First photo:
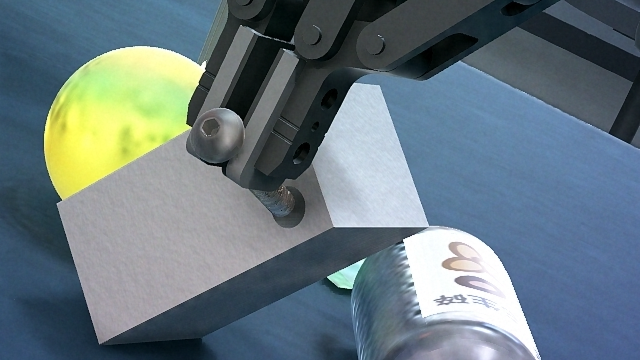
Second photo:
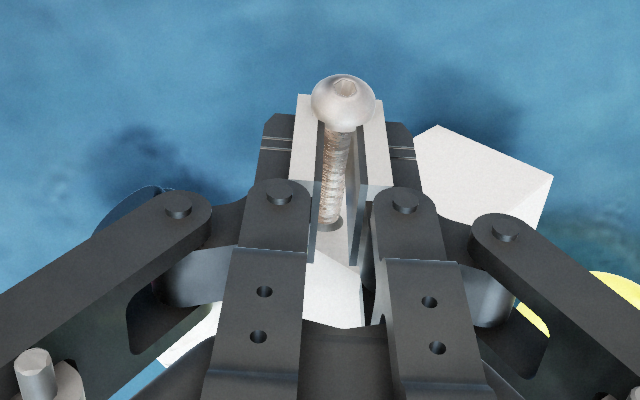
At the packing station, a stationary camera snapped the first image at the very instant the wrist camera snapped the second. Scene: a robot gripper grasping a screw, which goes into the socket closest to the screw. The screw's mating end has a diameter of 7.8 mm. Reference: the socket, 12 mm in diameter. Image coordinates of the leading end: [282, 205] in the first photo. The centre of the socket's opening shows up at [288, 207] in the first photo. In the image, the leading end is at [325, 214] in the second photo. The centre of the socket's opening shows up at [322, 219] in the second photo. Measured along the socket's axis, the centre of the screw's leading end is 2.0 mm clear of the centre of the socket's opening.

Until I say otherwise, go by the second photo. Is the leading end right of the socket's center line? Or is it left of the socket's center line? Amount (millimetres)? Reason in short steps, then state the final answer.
Leading end at [325, 214], socket at [322, 219]
Gap along the axis ≈ 2.0 mm
Pushed straight in, it lands at [324, 220]
Its miss has a component of 2.4 px right
Scale that way ≈ 3.51 px/mm
Offset = 2.4 / 3.51 = 0.7 mm
Answer: Right, 0.7 mm
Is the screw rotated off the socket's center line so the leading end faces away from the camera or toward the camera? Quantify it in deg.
Away, 25°
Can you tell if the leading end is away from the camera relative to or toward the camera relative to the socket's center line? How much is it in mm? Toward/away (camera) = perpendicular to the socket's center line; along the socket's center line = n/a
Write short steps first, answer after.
The second photo: leading end at [325, 214], socket at [322, 219]
The first photo: leading end at [282, 205], socket at [288, 207]
Let g be the gap along the axis, d the offset away from the second photo's camera, and s the offset to the right in the second photo
s ≈ 0.7 mm
In the second photo it looks 1.5 mm out along the axis: 0.83 g + 0.56 d = 1.5
In the first photo it looks -0.6 mm across the axis (down is positive): 0.85 d - 0.53 s = -0.6
Solving: g = 2.0 mm, d = -0.3 mm
Answer: Toward, 0.3 mm
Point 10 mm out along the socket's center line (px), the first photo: [267, 207]
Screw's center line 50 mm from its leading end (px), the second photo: [343, 101]
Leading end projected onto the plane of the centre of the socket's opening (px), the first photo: [287, 205]
